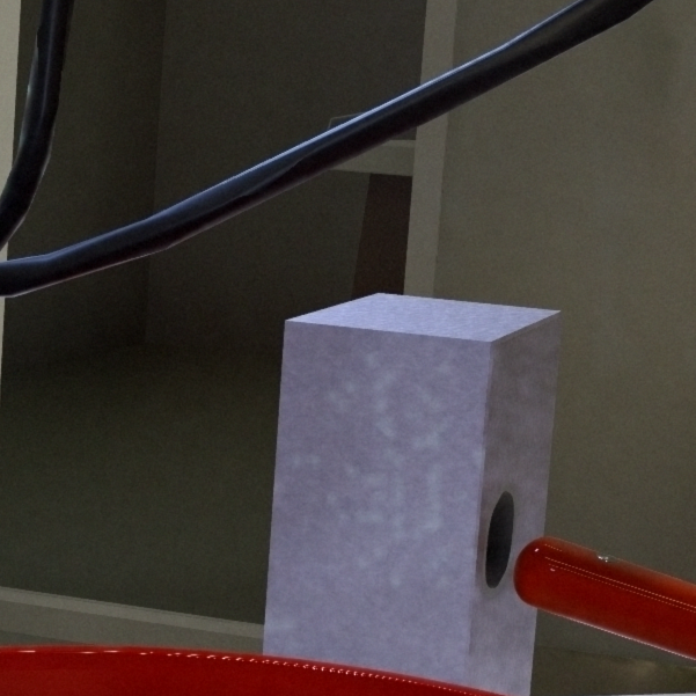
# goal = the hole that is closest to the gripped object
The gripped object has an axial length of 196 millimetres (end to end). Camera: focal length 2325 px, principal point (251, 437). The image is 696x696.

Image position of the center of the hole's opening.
(500, 540)
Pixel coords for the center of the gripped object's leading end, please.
(515, 561)
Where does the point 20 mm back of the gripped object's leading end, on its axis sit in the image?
(614, 595)
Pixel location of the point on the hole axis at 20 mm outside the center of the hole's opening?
(599, 553)
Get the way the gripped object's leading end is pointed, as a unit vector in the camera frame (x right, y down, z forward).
[-0.92, -0.31, 0.25]
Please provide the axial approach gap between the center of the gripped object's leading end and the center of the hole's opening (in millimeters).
5
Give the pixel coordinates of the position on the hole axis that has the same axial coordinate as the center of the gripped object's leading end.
(526, 543)
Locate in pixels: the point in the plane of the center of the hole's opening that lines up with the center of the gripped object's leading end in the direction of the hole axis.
(489, 558)
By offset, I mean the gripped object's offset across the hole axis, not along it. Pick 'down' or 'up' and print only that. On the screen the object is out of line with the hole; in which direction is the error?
down
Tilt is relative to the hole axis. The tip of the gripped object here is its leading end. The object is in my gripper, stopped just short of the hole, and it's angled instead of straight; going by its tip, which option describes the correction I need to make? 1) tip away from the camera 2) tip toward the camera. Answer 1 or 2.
1
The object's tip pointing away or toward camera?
toward
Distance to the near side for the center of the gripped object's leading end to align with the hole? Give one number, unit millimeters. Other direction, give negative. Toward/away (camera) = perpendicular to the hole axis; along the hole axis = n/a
-8
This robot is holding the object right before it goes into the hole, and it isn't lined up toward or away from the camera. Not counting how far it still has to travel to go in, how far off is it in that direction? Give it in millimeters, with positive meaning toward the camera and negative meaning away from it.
+8 mm
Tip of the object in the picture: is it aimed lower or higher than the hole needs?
higher
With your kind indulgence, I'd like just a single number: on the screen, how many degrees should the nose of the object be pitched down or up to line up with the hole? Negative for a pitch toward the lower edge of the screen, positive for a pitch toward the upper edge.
-11°
